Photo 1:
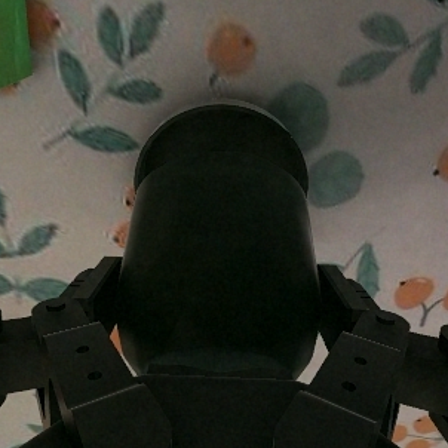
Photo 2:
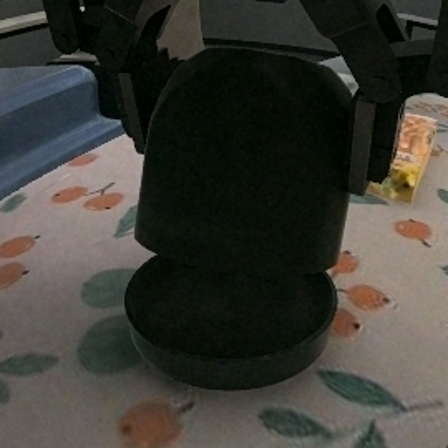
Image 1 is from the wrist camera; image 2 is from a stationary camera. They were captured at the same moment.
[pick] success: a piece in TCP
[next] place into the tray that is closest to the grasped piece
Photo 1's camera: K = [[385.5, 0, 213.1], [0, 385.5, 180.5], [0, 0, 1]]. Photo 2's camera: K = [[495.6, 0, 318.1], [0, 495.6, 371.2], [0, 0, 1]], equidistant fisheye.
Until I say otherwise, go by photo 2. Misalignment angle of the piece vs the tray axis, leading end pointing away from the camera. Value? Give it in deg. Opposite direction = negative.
-15
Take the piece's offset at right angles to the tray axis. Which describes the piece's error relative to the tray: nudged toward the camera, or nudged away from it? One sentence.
It's nudged away from the camera.
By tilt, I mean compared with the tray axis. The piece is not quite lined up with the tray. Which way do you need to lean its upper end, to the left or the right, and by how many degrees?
To the left, 6°
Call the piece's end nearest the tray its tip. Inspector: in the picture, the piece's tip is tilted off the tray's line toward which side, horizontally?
Left
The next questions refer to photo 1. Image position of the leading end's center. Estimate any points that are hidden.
(219, 219)
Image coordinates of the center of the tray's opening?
(220, 190)
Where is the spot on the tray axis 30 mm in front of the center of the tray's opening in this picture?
(220, 223)
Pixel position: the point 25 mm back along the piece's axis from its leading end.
(218, 266)
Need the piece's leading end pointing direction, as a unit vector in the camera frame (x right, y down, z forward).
[0.03, -0.67, 0.75]
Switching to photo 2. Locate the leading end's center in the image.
(237, 240)
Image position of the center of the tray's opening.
(231, 288)
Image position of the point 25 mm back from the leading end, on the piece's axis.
(247, 174)
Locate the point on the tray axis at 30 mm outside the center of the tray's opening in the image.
(233, 220)
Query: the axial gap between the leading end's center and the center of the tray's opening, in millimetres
19.5
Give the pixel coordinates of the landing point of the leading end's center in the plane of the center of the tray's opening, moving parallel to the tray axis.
(236, 282)
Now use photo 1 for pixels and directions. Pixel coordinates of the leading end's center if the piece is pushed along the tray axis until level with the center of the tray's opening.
(220, 198)
